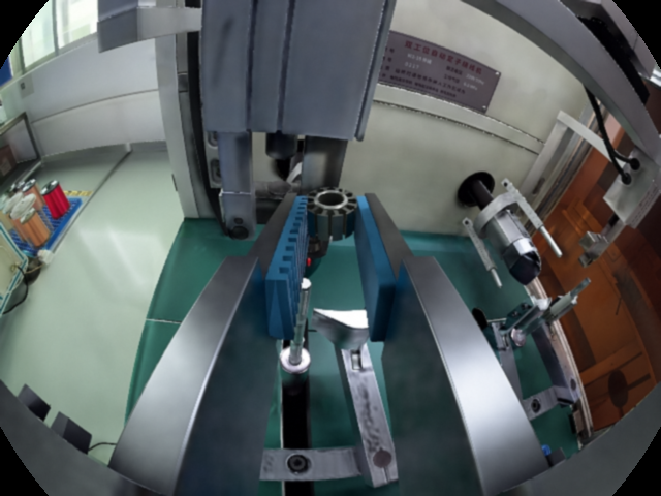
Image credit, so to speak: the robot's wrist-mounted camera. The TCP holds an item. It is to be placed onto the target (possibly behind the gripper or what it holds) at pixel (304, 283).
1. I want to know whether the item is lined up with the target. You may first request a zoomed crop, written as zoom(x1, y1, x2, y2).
zoom(250, 170, 400, 320)
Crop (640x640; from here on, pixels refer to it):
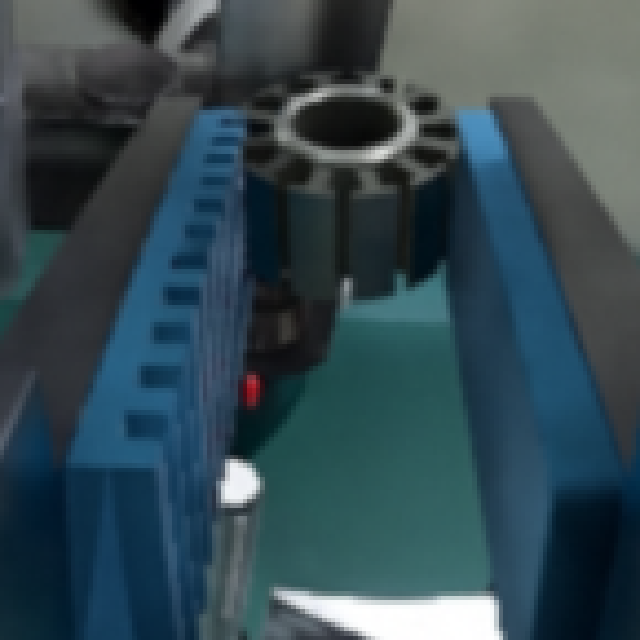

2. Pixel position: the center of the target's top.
(232, 481)

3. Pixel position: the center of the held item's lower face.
(345, 239)

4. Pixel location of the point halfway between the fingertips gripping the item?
(345, 197)

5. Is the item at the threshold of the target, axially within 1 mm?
No

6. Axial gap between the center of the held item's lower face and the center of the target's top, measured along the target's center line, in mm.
41 mm

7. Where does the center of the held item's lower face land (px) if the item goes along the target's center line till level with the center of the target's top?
(287, 513)

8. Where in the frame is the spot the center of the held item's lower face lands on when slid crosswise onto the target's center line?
(270, 201)

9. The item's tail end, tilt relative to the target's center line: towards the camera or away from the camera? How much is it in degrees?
Away, 4 degrees

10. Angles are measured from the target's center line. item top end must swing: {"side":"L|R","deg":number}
{"side":"R","deg":9}

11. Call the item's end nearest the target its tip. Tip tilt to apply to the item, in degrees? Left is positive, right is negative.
+9°

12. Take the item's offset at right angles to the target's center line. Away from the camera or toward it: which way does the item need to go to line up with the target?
away

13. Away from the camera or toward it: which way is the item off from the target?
toward
